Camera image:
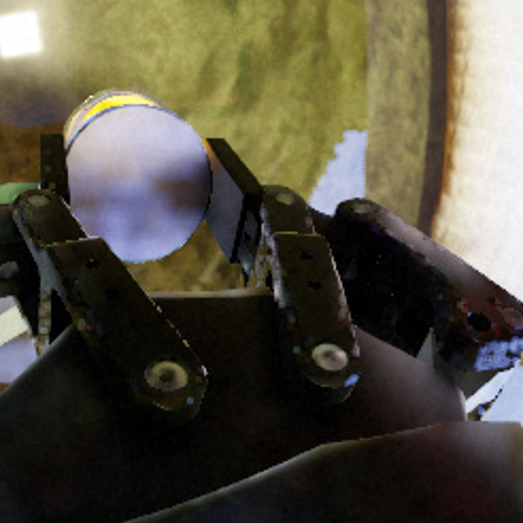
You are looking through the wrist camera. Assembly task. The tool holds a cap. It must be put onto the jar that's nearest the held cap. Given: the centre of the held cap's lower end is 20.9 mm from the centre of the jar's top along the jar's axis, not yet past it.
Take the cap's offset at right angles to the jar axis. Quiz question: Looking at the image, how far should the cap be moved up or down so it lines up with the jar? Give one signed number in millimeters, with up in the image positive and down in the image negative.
+11 mm
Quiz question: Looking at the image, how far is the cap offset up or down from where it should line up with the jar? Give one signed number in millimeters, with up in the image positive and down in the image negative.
-11 mm
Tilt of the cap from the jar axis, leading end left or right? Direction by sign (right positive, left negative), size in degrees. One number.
-1
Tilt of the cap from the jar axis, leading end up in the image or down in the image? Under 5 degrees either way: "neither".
neither
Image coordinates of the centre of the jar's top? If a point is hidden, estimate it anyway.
(128, 144)
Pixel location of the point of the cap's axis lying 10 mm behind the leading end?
(135, 181)
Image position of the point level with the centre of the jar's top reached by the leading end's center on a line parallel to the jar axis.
(123, 178)
